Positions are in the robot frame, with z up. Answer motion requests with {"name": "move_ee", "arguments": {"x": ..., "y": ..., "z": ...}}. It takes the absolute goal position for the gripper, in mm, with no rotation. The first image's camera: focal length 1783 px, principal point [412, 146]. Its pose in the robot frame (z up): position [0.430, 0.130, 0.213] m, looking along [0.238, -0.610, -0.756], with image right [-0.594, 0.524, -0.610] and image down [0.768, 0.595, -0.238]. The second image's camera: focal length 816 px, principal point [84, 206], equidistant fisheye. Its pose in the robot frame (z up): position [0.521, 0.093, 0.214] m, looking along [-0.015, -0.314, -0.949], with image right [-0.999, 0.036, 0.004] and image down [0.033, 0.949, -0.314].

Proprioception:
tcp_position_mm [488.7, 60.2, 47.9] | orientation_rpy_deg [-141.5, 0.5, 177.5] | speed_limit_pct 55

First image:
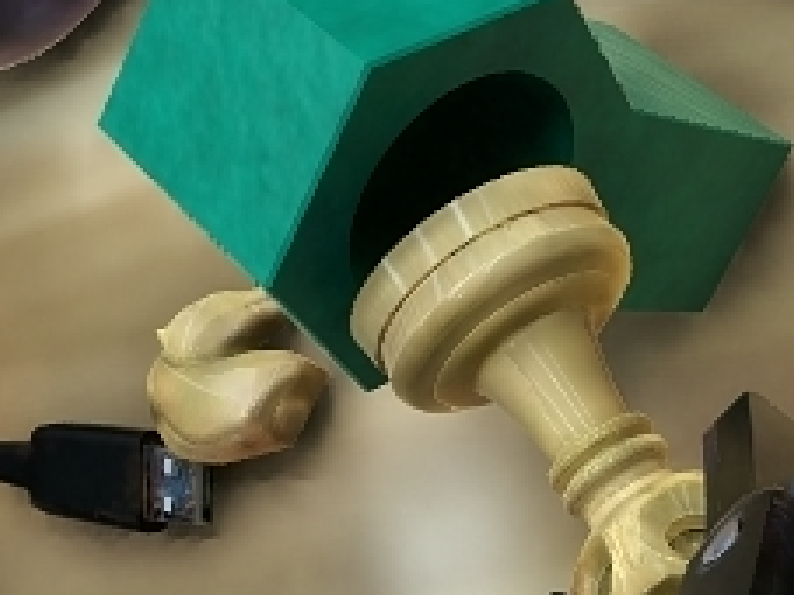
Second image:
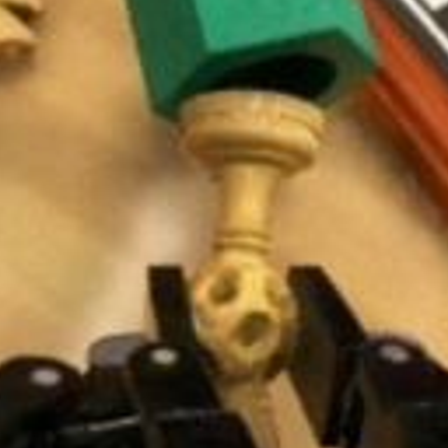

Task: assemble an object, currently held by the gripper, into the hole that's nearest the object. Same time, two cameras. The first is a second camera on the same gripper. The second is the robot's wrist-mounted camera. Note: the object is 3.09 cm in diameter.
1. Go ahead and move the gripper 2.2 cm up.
{"name": "move_ee", "arguments": {"x": 488.7, "y": 60.2, "z": 69.9}}
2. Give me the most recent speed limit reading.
55%
